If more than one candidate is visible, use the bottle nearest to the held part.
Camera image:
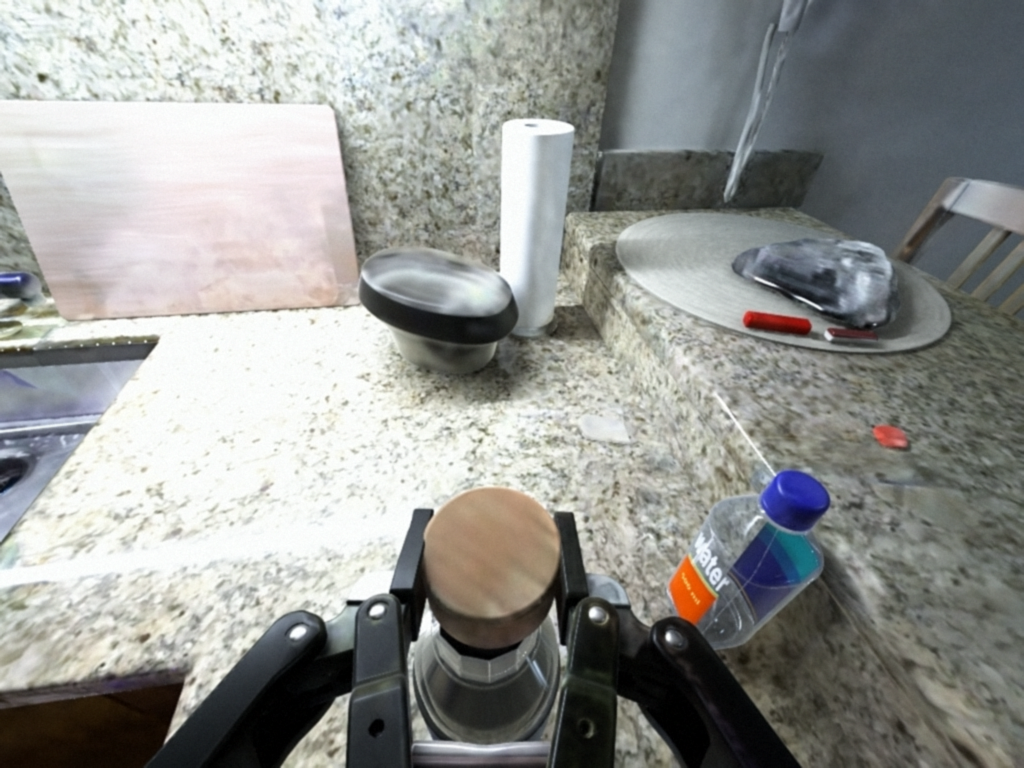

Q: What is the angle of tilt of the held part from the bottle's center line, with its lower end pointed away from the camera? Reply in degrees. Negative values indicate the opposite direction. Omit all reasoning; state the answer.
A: 1
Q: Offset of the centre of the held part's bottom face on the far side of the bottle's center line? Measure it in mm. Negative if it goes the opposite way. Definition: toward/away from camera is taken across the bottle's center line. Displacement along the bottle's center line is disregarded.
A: 6
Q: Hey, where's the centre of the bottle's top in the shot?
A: x=485, y=600
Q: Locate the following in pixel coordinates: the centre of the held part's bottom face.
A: x=491, y=576
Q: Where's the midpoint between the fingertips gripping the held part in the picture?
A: x=493, y=526
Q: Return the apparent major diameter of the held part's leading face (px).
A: 132
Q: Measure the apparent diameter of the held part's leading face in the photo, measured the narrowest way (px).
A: 128
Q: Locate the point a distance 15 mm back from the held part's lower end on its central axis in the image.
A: x=491, y=556
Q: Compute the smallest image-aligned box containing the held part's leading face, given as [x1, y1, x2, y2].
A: [426, 518, 556, 649]
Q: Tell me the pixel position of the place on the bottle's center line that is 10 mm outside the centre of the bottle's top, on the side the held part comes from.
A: x=485, y=588
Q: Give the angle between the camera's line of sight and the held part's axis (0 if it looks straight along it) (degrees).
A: 24
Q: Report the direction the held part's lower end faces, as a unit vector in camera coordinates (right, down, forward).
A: [-0.03, 0.75, 0.66]
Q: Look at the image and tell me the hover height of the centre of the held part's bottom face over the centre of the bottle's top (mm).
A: 7
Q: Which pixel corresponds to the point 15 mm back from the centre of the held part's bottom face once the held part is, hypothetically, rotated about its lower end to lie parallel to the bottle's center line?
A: x=491, y=556
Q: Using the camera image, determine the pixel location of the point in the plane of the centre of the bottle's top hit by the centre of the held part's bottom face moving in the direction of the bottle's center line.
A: x=491, y=584
